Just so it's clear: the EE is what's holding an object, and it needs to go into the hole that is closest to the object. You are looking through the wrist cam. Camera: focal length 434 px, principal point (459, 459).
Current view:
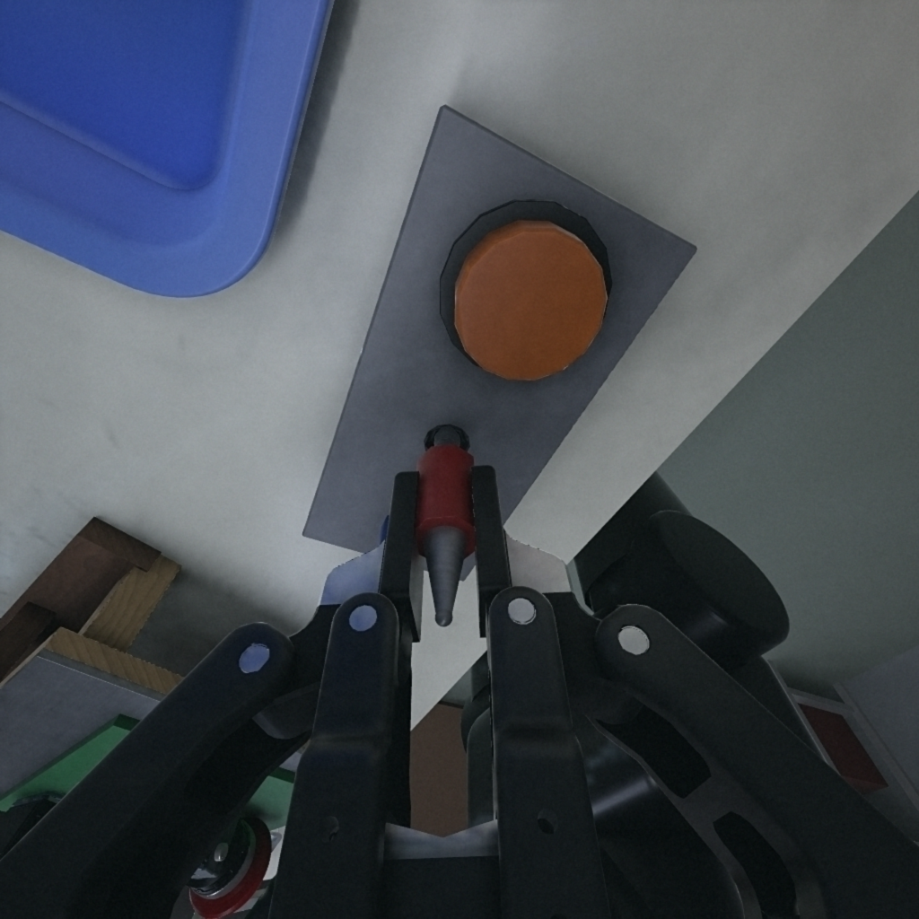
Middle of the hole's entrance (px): (446, 443)
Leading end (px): (447, 432)
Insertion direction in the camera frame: [0.00, -0.60, 0.80]
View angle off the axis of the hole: 35°
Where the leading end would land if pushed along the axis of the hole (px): (447, 429)
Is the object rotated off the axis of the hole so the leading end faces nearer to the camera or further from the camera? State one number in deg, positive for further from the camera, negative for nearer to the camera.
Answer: -1
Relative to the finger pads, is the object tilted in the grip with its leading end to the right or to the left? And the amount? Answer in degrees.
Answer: 0°
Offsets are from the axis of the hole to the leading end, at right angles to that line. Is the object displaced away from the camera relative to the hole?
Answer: No
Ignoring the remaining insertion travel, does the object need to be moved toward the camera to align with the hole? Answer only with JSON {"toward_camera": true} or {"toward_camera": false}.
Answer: {"toward_camera": false}
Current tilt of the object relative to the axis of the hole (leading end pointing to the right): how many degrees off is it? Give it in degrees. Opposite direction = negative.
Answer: -1
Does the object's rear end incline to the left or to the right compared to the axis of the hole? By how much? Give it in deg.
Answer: 1° right
